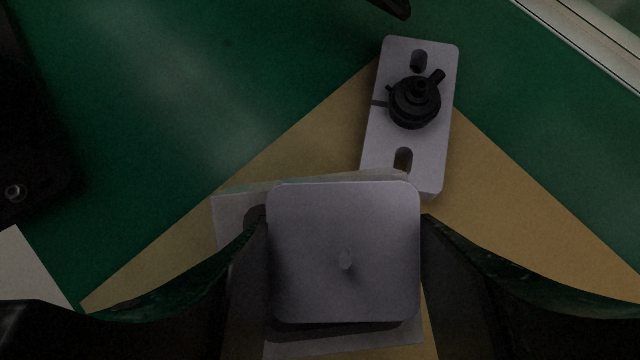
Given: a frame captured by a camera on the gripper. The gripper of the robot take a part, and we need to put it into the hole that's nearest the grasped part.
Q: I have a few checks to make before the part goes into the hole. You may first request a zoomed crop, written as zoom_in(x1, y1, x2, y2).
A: zoom_in(240, 20, 580, 360)
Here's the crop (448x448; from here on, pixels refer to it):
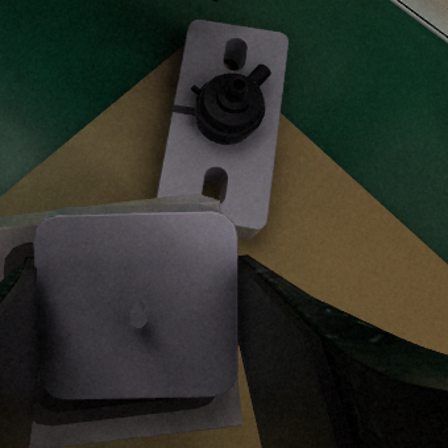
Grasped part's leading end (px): (133, 287)
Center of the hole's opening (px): (112, 327)
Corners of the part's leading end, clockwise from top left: (42, 207), (221, 203), (222, 365), (49, 369)
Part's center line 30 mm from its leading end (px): (138, 318)
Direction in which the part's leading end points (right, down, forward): [0.02, -0.10, 0.99]
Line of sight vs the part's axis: 15°
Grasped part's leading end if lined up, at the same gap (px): (112, 332)
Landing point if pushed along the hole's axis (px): (132, 284)
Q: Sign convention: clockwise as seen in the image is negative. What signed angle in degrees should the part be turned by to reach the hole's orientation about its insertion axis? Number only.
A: 5
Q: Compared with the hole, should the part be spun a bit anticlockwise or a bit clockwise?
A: anticlockwise
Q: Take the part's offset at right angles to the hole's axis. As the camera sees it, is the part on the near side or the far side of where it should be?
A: the near side
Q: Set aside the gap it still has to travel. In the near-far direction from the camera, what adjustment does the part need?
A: Move it farther from the camera.
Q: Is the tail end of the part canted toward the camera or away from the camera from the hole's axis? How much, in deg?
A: 0°
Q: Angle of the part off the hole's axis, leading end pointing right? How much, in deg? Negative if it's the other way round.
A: 1
